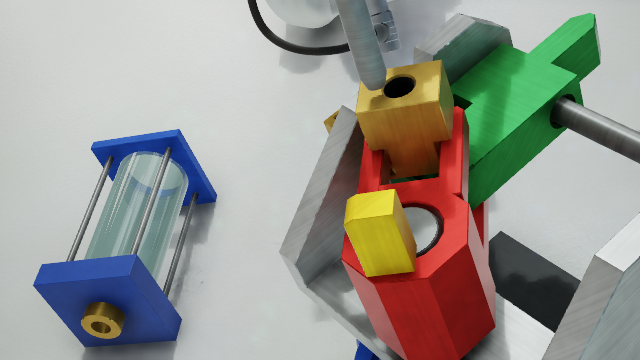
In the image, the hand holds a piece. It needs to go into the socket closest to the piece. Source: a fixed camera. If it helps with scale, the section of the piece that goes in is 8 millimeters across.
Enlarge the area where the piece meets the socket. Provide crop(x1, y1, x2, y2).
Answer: crop(300, 0, 470, 170)
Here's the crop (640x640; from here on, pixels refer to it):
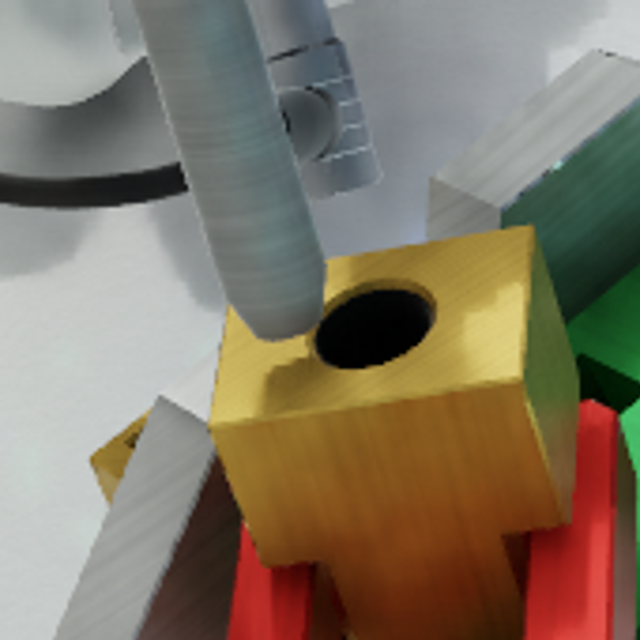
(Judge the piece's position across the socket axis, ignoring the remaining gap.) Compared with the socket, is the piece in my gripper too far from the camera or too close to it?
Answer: It's too close to the camera.
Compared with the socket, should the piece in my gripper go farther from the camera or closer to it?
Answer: It should go farther from the camera.
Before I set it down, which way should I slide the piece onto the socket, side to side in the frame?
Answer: Right
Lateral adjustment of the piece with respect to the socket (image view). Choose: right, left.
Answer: Right
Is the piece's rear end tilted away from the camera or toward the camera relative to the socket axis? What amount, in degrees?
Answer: away, 20°
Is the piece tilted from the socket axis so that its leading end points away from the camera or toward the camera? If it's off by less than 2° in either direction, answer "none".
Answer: toward
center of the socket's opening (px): (371, 324)
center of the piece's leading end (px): (290, 329)
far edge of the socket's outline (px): (358, 289)
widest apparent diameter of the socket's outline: 119 px
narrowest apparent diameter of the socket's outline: 73 px
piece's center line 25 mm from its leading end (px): (191, 10)
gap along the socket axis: 3.7 mm
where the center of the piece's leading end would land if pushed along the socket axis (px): (303, 366)
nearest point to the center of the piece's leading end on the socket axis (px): (358, 286)
